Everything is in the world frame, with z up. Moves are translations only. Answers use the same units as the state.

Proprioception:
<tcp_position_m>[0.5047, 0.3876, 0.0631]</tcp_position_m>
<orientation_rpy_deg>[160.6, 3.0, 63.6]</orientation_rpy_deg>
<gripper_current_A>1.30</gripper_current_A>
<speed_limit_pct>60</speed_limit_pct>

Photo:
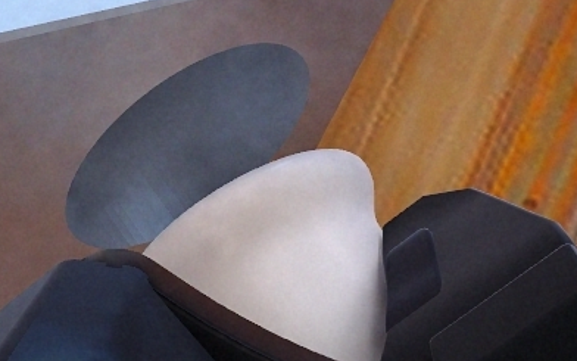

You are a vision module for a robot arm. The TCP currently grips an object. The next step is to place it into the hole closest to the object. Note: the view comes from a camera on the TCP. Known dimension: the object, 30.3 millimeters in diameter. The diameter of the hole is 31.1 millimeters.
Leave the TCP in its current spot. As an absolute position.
[0.5047, 0.3876, 0.0631]
